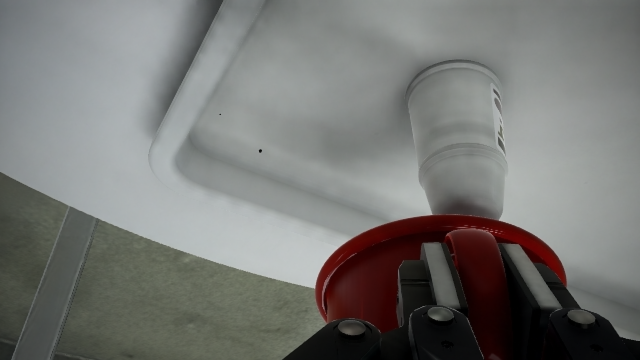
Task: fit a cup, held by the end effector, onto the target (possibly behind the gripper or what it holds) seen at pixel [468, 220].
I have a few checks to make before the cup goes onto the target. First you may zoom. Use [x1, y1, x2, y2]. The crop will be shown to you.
[280, 0, 640, 360]
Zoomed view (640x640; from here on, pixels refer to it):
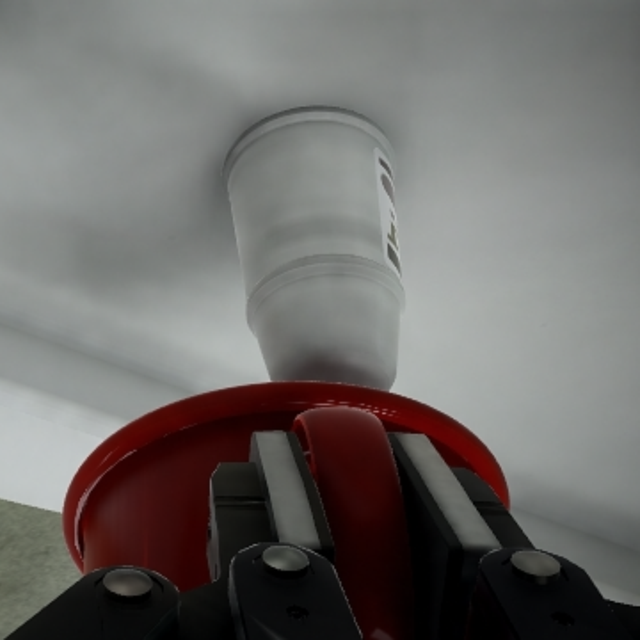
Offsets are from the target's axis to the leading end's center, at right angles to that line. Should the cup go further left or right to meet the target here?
right
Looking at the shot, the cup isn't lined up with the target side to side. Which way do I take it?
Right
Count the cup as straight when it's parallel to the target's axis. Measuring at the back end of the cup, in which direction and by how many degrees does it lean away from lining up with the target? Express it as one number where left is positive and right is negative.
-2°
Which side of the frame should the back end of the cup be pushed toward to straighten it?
Left
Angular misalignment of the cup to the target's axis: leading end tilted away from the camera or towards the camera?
away
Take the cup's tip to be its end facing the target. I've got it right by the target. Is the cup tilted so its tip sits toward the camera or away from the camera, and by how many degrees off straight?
Tip away from the camera, 7°
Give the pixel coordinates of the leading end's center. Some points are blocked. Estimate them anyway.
x=277, y=515
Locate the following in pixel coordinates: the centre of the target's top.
x=335, y=392
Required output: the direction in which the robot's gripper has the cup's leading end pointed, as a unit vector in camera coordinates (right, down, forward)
[0.04, -0.71, 0.70]
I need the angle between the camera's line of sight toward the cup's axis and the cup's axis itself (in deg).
56°
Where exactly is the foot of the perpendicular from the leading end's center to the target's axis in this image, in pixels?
x=349, y=513
